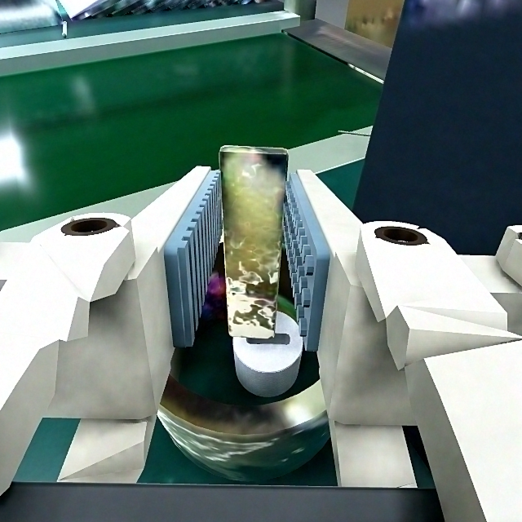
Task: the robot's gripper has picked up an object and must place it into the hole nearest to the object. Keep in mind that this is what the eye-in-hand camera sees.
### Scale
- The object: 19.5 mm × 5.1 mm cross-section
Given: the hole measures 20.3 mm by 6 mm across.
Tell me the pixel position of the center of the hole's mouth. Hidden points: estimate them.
[268, 338]
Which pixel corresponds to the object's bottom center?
[251, 334]
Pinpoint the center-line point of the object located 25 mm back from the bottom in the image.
[252, 292]
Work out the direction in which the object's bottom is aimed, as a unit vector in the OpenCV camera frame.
[-0.02, 0.77, 0.64]
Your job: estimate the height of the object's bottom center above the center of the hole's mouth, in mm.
12.7
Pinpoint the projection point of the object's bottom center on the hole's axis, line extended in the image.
[268, 323]
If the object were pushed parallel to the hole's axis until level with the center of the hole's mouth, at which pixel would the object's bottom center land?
[252, 349]
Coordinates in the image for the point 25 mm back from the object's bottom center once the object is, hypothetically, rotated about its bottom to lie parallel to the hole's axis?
[250, 299]
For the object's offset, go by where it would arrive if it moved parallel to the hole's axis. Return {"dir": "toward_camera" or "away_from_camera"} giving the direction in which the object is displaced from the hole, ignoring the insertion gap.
{"dir": "toward_camera"}
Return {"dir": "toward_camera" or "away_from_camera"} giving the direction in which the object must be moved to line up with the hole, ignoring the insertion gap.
{"dir": "away_from_camera"}
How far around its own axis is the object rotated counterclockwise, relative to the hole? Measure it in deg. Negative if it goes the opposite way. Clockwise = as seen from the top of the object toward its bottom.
-2
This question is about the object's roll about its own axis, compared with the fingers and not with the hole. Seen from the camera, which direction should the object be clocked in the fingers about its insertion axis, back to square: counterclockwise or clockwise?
counterclockwise
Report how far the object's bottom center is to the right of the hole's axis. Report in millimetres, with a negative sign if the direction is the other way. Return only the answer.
-7.2
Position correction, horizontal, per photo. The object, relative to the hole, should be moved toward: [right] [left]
Right
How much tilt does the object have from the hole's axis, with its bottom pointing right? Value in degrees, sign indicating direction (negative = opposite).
-1
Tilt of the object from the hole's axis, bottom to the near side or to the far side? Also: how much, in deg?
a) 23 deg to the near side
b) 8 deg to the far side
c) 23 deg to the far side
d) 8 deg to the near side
d
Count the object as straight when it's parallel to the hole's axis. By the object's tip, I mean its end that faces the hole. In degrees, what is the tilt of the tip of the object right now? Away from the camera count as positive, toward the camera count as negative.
-8°
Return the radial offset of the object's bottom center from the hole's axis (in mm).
9.1
